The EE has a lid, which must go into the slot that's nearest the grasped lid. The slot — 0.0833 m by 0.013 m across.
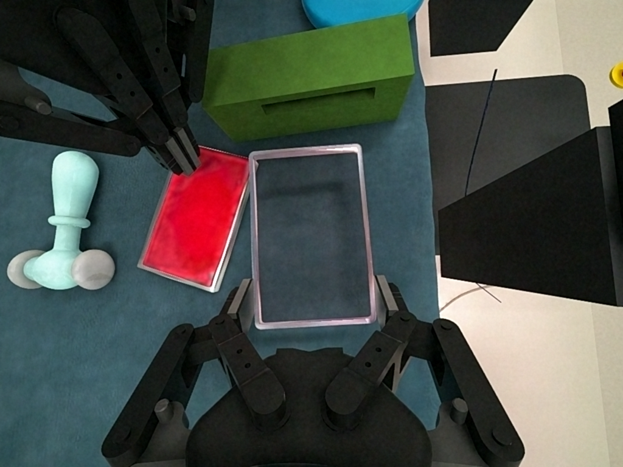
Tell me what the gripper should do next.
Twist the lid 4° counterclockwise, as seen from its rear end. Shift the lid 12.4 mm right and 5.5 mm towards the camera. Then push it straight in.
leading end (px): [304, 150]
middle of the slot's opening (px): [317, 101]
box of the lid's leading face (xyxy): [249, 142, 359, 157]
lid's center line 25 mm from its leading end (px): [306, 182]
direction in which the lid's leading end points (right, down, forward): [-0.06, -0.99, 0.11]
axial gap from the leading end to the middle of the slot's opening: 34.0 mm
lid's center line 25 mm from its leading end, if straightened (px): [307, 182]
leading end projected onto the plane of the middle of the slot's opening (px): [301, 107]
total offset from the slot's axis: 13.6 mm
